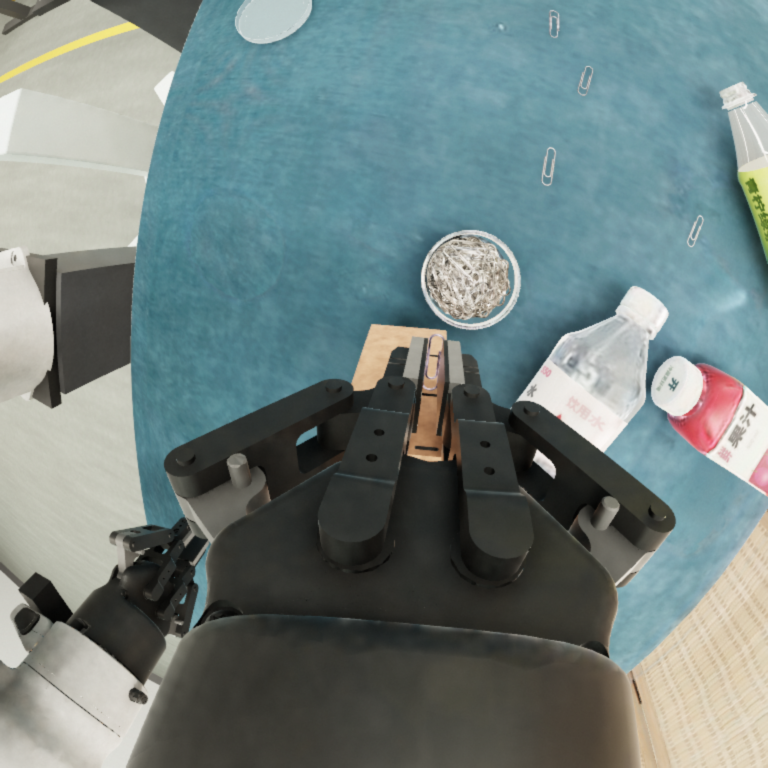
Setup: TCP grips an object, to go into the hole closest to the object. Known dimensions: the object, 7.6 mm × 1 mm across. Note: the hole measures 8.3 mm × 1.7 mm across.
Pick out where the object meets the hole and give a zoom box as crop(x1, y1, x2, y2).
crop(370, 330, 470, 430)
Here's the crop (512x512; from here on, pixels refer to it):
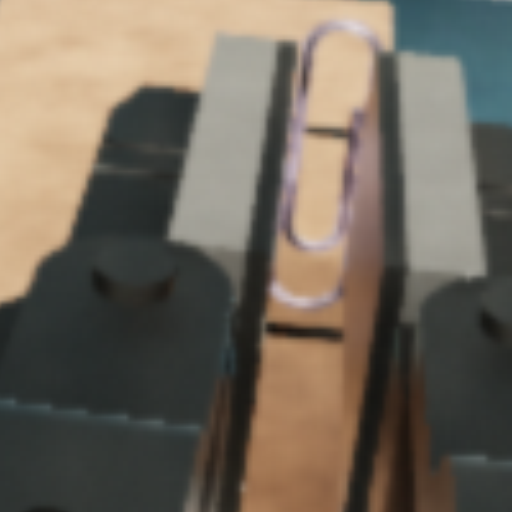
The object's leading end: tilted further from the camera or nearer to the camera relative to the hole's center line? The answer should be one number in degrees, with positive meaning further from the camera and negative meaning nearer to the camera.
0.6
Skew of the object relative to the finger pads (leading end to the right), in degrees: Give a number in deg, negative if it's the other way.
0.0
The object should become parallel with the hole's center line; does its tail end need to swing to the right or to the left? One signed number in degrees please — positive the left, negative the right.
0.9
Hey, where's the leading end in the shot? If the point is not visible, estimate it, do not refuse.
[303, 308]
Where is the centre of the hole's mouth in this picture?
[305, 332]
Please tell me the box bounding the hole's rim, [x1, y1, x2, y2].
[258, 322, 352, 342]
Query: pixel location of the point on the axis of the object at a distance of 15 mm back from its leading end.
[322, 165]
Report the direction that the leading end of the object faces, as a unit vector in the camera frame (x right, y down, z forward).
[-0.04, 0.80, 0.60]
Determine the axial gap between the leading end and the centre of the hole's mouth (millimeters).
2.5 mm
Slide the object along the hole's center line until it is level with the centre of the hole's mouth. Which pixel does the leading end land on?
[300, 331]
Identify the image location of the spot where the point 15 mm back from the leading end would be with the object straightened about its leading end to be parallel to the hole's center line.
[319, 163]
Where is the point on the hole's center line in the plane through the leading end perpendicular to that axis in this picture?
[308, 309]
